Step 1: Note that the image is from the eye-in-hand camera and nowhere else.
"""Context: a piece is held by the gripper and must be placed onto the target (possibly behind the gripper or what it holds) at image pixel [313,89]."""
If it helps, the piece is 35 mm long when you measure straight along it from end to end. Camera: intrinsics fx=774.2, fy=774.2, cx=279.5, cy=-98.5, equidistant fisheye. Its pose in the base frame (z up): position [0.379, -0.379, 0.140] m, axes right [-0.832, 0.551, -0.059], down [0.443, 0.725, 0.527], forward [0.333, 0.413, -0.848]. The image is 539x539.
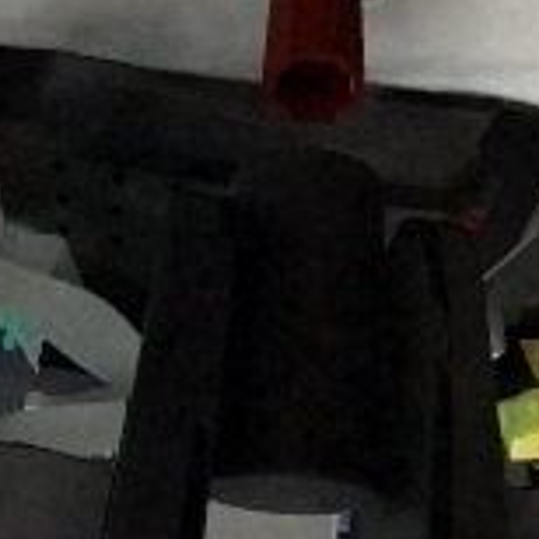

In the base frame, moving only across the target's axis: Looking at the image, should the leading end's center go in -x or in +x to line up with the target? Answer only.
-x

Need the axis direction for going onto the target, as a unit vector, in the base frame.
[0.00, 0.00, -1.00]

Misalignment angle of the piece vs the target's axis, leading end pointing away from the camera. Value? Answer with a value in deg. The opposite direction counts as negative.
-1

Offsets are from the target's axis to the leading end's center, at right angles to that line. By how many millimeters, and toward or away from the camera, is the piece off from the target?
4.4 mm away from the camera.

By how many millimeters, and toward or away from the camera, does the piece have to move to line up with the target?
4.4 mm toward the camera.

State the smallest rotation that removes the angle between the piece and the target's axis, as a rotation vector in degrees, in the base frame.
[0, -1, 0]

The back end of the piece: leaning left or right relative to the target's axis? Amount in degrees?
Left, 1°

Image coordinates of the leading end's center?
(308, 192)

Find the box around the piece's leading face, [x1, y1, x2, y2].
[232, 145, 383, 232]

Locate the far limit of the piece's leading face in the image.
(306, 232)

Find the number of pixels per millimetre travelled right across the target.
8.5

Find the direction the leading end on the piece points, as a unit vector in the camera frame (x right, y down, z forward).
[0.07, -0.54, 0.84]

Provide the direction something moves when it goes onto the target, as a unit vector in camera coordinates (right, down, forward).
[0.06, -0.53, 0.85]

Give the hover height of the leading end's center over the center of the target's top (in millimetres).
11.9 mm

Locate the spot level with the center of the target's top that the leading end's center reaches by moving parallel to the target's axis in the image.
(311, 114)
